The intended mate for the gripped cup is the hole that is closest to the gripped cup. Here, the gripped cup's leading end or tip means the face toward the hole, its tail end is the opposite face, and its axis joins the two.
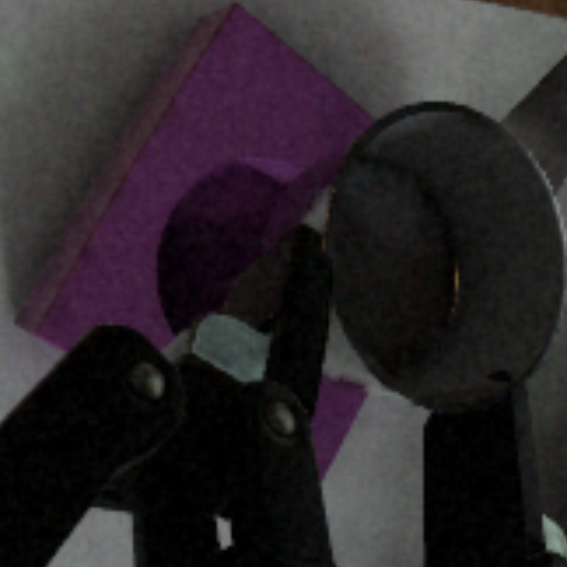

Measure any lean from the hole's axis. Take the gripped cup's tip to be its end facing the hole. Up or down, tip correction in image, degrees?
Up 9°

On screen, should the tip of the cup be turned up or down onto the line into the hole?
up

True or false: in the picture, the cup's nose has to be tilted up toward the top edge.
True

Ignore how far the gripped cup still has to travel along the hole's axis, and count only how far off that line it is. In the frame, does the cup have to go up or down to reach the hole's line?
It has to go down in the frame.

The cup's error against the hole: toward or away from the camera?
Away

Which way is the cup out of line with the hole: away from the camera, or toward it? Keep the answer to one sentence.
It is out of line away from the camera.
